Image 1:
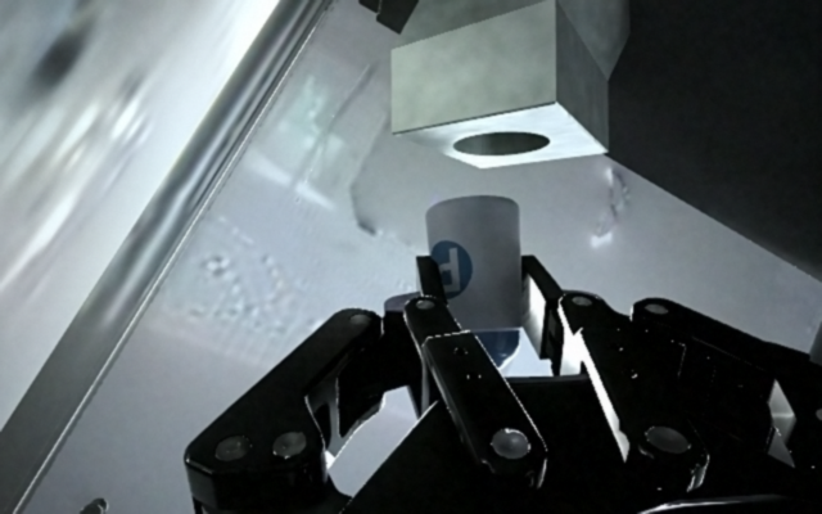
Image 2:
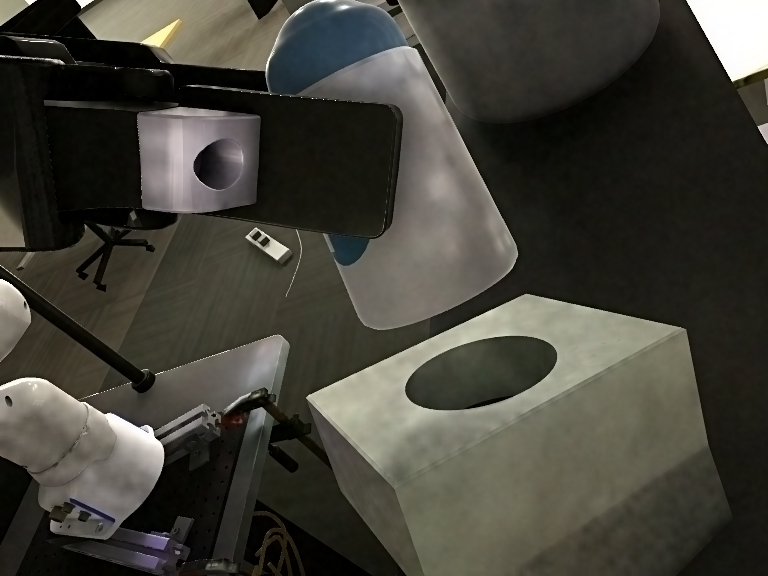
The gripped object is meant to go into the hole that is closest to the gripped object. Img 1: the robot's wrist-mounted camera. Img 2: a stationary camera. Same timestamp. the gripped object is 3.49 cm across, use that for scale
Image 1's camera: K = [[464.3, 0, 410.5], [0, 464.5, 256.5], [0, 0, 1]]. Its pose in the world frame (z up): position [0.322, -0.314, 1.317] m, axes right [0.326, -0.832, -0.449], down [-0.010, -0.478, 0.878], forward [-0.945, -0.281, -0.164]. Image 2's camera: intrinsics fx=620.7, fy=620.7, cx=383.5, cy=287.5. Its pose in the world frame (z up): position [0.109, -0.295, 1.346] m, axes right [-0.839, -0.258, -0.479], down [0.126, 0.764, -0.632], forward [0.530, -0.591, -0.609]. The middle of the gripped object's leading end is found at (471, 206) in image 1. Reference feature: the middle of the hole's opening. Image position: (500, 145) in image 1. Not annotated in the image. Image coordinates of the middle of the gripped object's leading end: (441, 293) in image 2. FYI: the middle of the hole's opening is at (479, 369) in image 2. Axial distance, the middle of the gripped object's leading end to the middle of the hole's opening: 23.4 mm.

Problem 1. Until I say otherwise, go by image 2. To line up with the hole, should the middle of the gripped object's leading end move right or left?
right
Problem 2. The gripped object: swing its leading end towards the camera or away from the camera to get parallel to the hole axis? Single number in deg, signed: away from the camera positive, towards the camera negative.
+4
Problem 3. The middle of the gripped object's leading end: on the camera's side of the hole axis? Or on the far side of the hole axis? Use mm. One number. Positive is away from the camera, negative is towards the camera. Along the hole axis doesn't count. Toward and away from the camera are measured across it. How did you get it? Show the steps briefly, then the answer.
Image 2: leading end at (441, 293), hole at (479, 369)
Image 1: leading end at (471, 206), hole at (500, 145)
Let g be the gap along the axis, d the offset away from image 2's camera, and s the offset to the right in image 2
s ≈ -3.0 mm
In image 2 it looks 16.8 mm out along the axis: 0.91 g + 0.41 d = 16.8
In image 1 it looks -10.8 mm across the axis (right is positive): 1.0 d - 0.05 s = -10.8
Solving: g = 23.4 mm, d = -11.0 mm
Answer: -11.0
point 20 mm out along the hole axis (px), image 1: (500, 198)
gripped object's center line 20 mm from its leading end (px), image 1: (474, 260)
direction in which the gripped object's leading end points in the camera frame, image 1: [-0.04, -0.99, 0.16]
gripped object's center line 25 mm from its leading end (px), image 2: (389, 181)
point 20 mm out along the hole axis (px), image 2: (455, 289)
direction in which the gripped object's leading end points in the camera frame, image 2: [0.43, 0.89, 0.18]
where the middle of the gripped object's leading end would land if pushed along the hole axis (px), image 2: (471, 393)
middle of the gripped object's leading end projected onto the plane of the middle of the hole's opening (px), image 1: (471, 144)
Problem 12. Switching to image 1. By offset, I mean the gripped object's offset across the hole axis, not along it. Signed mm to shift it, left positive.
-10.9 mm
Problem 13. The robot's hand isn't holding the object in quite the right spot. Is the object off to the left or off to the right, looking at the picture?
It's off to the left.
